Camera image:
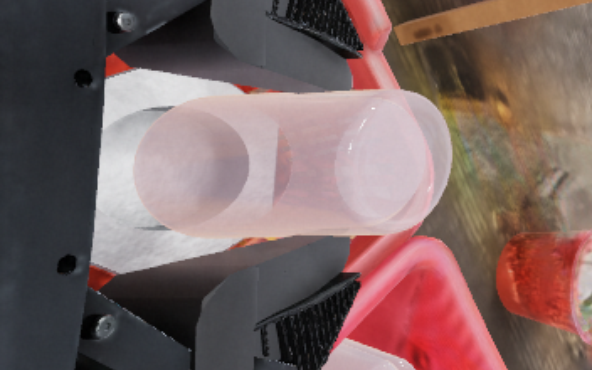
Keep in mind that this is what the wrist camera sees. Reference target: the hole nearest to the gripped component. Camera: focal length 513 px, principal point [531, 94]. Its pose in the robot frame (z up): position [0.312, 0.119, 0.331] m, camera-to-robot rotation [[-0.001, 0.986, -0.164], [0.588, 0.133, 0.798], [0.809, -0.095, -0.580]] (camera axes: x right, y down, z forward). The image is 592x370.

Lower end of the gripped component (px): [224, 165]
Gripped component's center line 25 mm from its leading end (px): [265, 164]
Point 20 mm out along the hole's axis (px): [193, 166]
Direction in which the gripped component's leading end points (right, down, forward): [-0.90, 0.07, 0.43]
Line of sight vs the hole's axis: 19 deg
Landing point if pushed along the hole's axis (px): [167, 167]
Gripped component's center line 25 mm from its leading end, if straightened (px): [254, 164]
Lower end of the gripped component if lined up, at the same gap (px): [232, 165]
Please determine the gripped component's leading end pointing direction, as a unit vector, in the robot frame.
[0.00, -0.18, -0.98]
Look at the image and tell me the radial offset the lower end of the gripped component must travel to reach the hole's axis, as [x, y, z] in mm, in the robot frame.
[0.1, 3.3, 0.0]
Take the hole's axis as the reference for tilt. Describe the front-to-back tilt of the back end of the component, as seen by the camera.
Leaning away from the camera
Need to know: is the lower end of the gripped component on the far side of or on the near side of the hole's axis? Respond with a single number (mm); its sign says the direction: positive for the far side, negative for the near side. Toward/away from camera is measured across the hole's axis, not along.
-3
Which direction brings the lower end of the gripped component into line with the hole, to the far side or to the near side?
Far side
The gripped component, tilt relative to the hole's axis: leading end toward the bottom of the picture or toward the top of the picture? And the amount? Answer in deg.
Up, 1 deg
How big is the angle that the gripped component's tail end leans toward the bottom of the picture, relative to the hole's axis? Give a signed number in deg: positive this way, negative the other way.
1
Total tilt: 10 deg
